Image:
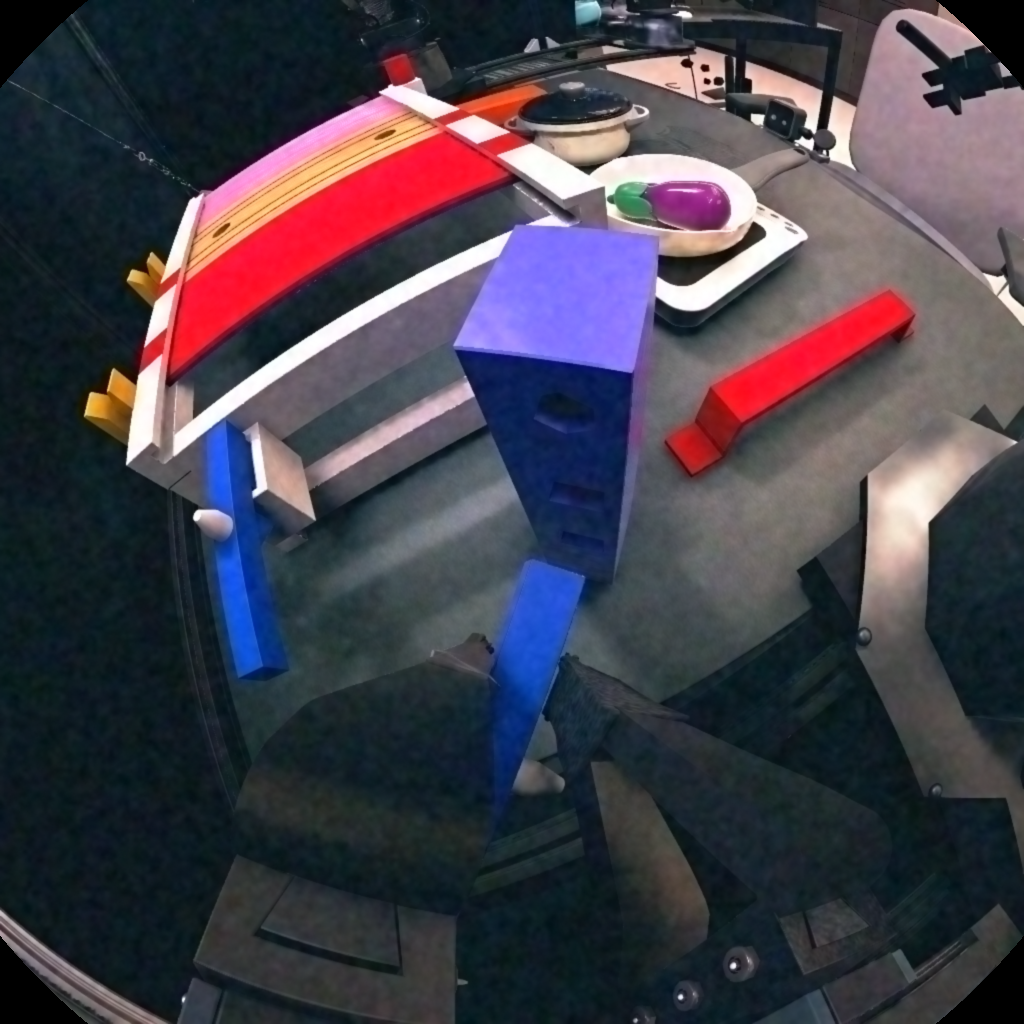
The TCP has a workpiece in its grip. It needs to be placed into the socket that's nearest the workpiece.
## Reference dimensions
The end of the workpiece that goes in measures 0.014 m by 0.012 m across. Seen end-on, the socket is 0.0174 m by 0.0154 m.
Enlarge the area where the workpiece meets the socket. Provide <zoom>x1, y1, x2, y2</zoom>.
<zoom>320, 410, 770, 860</zoom>
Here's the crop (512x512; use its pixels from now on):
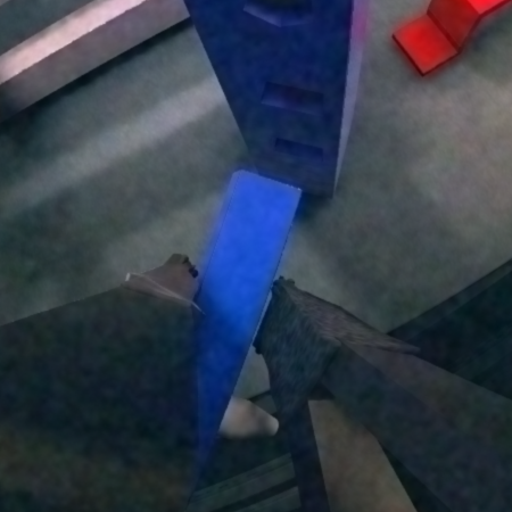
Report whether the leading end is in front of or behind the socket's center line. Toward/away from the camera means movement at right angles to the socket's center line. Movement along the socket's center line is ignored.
in front
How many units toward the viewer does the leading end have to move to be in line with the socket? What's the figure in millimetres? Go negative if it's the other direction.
-10.4
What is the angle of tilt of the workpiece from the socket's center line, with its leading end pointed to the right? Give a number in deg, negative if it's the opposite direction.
2
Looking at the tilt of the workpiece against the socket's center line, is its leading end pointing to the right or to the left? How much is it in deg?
2 degrees right
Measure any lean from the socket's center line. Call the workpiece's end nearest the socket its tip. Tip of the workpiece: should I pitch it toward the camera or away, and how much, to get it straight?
Away, 6°
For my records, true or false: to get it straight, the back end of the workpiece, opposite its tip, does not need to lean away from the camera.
True
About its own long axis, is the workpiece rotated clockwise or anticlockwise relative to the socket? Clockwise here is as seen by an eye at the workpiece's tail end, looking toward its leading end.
clockwise
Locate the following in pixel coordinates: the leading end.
(266, 180)
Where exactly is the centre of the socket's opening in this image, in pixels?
(289, 98)
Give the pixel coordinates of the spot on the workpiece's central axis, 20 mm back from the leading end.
(237, 267)
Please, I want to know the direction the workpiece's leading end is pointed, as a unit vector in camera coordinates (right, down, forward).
[0.32, -0.93, 0.19]
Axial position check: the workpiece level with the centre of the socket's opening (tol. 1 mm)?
no
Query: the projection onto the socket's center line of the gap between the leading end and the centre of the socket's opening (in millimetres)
24.1
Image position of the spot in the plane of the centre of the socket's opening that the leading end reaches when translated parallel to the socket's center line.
(294, 83)
